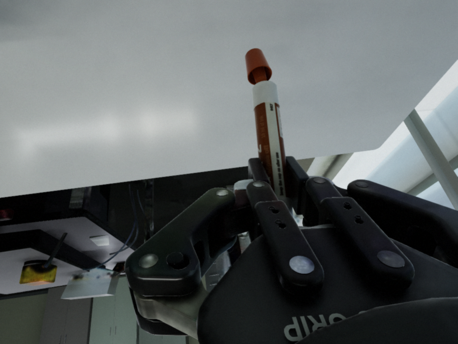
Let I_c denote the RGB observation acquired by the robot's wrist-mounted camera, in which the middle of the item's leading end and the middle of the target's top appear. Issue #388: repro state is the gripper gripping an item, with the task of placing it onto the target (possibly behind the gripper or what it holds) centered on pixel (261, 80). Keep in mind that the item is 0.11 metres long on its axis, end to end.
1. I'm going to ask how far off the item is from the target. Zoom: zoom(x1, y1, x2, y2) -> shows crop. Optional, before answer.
zoom(200, 50, 300, 150)
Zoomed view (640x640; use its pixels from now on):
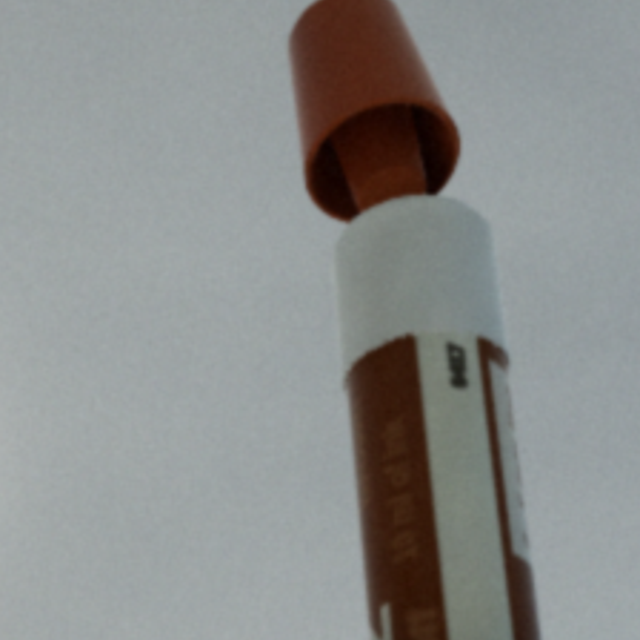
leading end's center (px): [411, 244]
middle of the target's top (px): [392, 196]
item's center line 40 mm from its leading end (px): [447, 575]
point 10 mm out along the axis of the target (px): [409, 257]
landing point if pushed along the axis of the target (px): [382, 145]
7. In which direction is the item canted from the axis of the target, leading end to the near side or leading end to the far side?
near side
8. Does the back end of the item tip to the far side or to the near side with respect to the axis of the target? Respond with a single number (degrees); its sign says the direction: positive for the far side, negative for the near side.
8
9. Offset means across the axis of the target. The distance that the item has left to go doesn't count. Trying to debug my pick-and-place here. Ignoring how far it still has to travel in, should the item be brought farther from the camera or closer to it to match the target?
Farther
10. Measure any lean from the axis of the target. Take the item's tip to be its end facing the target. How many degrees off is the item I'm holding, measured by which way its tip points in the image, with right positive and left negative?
8°
